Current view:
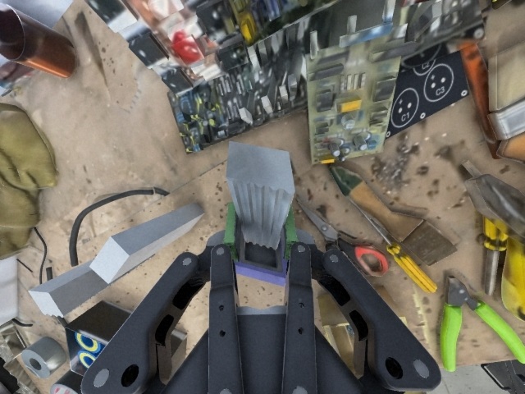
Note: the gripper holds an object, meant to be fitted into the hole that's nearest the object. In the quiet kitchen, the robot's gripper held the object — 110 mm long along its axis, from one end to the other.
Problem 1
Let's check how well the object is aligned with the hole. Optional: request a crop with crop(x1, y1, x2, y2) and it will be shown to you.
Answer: crop(130, 90, 390, 350)
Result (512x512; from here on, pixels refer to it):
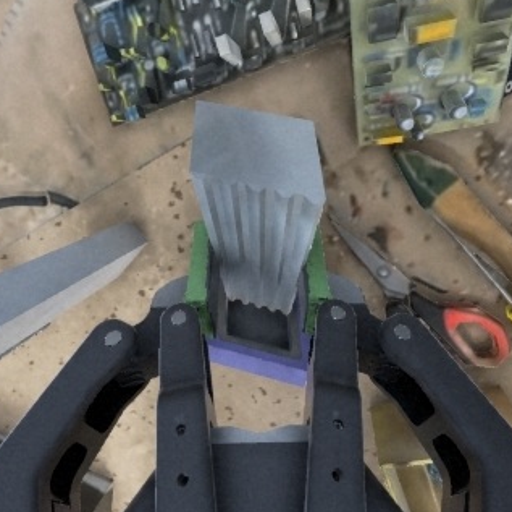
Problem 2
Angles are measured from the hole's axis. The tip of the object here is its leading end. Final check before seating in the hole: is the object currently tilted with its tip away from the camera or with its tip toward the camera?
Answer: It is tilted with its tip 14° away from the camera.
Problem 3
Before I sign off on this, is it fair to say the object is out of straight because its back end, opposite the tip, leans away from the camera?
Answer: No
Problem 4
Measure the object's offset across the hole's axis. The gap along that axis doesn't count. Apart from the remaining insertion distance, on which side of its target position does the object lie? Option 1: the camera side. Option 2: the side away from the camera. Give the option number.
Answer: 2
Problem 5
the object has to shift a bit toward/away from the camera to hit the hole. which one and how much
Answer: toward, 16 mm
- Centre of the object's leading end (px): (257, 281)
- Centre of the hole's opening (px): (256, 315)
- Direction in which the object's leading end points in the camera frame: [0.00, 0.51, 0.86]
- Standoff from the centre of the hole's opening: 8 mm
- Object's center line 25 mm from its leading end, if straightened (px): (257, 254)
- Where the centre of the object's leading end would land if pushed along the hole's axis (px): (257, 289)
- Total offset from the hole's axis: 16 mm
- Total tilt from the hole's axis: 14 degrees
